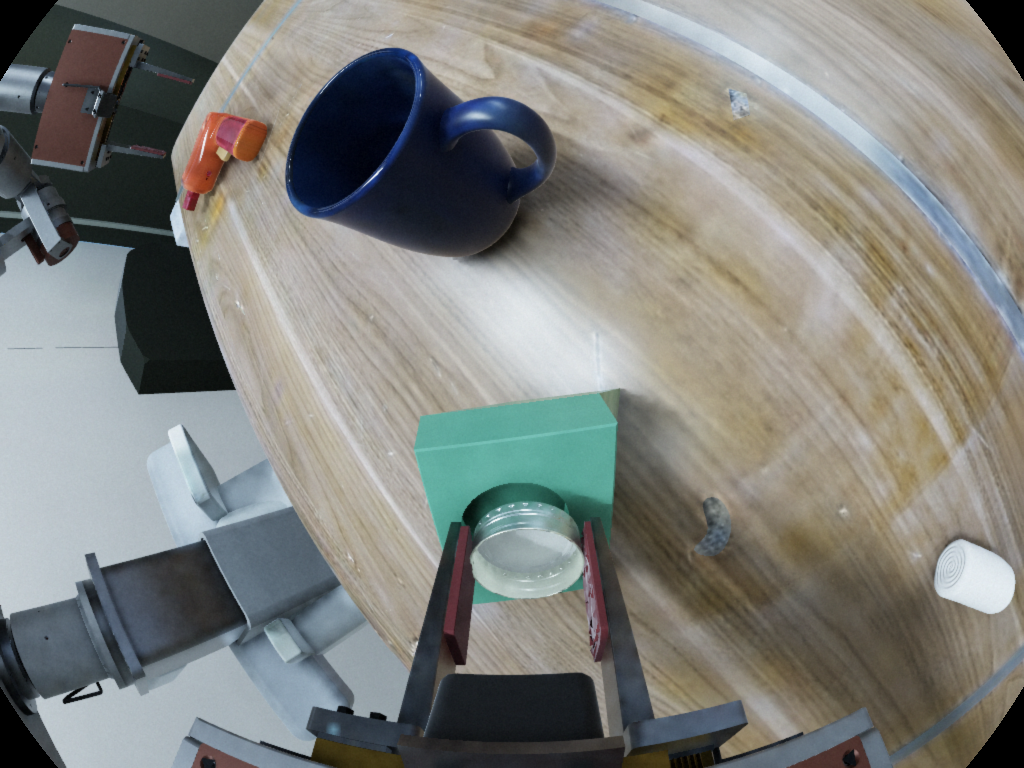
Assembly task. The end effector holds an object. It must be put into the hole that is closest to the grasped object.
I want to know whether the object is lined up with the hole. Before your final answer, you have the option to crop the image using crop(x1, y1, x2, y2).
crop(410, 400, 660, 650)
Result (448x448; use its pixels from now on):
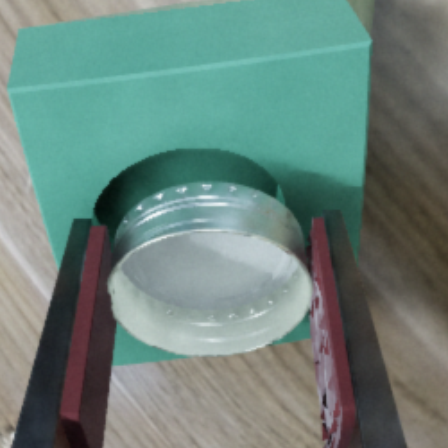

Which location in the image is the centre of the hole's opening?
(189, 222)

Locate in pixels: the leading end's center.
(209, 248)

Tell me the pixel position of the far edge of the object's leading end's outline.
(217, 305)

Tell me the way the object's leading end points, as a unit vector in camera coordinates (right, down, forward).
[0.02, -0.43, 0.90]

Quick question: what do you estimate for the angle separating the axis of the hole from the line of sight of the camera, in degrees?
45°

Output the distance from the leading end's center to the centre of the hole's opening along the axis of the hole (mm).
9.1 mm

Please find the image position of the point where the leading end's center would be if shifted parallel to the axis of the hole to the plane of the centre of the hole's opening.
(203, 217)

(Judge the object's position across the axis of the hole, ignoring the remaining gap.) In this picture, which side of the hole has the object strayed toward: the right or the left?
It has strayed toward the right.

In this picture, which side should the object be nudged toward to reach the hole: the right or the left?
It should be nudged toward the left.

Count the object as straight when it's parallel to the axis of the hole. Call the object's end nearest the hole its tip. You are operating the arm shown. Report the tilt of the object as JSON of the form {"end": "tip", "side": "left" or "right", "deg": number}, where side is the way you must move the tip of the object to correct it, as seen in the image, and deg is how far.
{"end": "tip", "side": "left", "deg": 7}

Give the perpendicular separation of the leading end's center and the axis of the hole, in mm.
3.2 mm

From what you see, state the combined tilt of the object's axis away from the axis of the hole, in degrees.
7°
